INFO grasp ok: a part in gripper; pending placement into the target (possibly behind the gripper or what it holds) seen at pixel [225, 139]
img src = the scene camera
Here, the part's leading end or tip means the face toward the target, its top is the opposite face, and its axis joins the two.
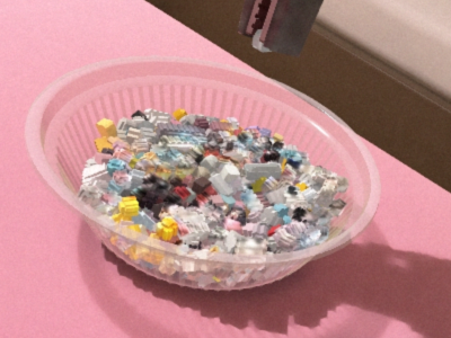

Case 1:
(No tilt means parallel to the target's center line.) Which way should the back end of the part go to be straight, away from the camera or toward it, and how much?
Toward the camera, 5 degrees.
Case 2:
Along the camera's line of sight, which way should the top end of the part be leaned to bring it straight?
Toward the camera
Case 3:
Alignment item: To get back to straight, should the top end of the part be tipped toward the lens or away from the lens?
The top end should be tipped 5° toward the lens.
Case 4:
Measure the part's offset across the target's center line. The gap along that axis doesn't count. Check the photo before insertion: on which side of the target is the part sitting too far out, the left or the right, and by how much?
The right, 11 mm
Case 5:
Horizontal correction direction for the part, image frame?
left
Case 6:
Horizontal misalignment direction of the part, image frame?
right
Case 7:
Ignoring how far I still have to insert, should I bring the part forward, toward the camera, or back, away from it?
I should bring it forward.
